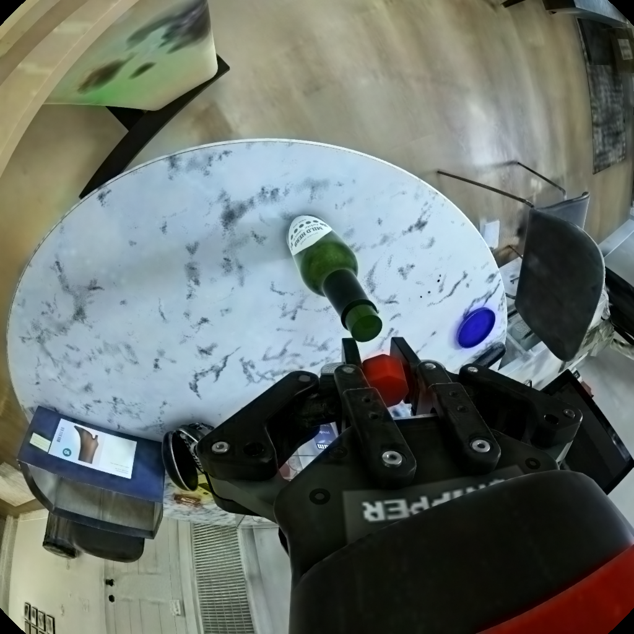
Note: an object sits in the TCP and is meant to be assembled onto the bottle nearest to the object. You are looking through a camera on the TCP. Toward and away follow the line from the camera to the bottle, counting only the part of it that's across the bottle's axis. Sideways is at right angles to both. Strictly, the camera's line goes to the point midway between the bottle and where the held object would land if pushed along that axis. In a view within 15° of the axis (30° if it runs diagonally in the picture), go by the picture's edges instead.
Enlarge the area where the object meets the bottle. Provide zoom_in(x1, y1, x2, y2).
zoom_in(310, 280, 450, 420)
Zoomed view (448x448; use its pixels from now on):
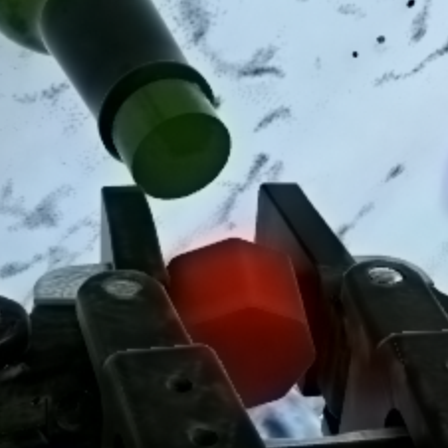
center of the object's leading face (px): (223, 297)
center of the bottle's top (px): (182, 157)
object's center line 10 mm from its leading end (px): (234, 343)
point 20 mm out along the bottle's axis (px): (223, 225)
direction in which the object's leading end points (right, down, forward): [0.00, -0.53, 0.85]
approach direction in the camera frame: [-0.23, -0.56, 0.80]
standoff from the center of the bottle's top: 37.1 mm
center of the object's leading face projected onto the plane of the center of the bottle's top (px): (145, 158)
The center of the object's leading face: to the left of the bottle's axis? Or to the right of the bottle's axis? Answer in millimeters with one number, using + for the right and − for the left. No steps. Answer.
-5.9
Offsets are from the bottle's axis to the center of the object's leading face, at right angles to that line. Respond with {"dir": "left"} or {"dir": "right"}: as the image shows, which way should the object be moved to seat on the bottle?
{"dir": "right"}
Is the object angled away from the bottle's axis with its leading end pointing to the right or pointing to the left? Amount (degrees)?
right, 10 degrees
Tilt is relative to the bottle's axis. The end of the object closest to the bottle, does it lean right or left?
It leans right.
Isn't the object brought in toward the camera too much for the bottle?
Yes
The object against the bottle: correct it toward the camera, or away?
away
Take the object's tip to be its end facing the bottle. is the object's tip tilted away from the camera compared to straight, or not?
yes
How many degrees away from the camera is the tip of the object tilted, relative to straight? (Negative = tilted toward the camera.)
9°
